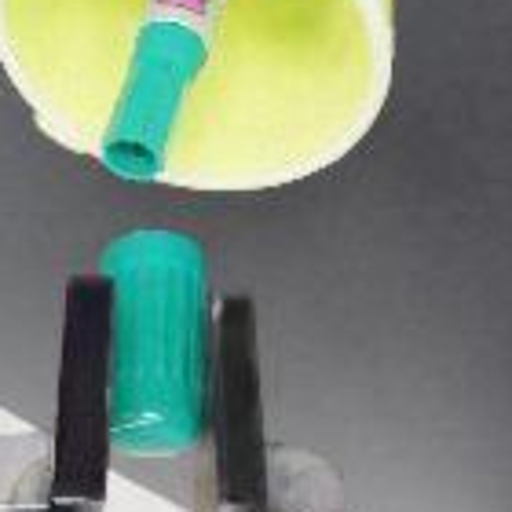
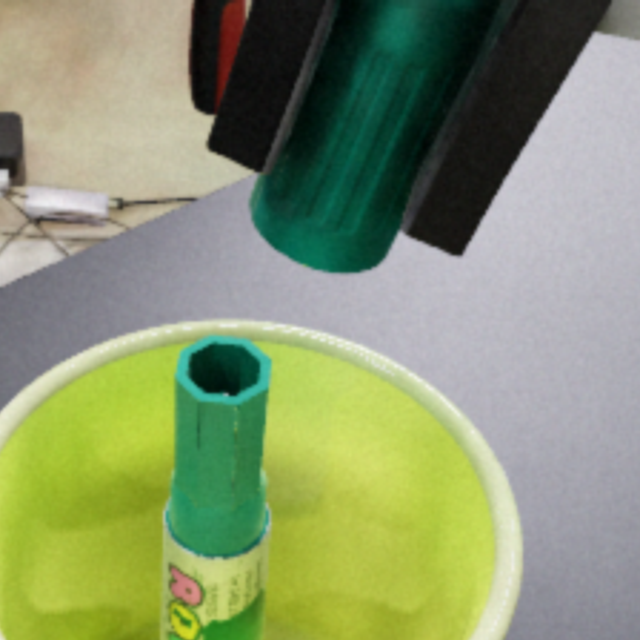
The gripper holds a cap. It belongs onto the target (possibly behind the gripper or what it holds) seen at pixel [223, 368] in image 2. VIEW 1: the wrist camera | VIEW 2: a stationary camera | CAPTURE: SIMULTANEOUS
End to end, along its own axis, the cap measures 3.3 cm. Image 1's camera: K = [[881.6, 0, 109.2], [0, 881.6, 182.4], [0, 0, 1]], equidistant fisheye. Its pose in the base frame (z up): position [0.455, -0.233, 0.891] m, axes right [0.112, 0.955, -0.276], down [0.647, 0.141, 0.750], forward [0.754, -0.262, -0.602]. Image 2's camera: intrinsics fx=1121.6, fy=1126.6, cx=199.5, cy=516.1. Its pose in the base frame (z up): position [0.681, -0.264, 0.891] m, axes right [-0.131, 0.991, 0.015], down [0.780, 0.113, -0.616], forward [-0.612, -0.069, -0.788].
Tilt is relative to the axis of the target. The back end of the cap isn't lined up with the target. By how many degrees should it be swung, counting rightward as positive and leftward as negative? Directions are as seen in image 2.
-14°
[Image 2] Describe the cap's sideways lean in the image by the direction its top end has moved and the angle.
Right, 14°
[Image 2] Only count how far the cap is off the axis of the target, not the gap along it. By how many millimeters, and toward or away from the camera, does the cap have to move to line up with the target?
1.3 mm toward the camera.
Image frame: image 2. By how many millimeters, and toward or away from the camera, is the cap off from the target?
1.3 mm away from the camera.
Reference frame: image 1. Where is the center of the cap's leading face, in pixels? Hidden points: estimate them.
[152, 261]
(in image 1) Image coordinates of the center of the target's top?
[131, 158]
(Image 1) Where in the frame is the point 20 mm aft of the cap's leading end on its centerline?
[150, 367]
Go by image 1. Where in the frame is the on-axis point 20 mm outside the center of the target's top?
[101, 242]
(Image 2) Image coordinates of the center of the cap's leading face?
[319, 221]
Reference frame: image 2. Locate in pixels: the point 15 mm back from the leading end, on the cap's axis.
[367, 110]
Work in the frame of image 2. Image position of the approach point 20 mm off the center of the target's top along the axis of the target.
[229, 244]
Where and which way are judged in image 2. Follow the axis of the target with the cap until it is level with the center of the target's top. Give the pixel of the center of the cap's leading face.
[301, 367]
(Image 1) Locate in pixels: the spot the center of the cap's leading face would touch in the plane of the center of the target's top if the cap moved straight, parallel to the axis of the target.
[183, 159]
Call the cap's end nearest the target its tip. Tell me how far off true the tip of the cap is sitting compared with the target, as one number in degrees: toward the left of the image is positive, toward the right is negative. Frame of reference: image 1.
13°
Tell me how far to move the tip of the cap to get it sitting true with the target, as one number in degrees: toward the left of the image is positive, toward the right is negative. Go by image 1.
-13°
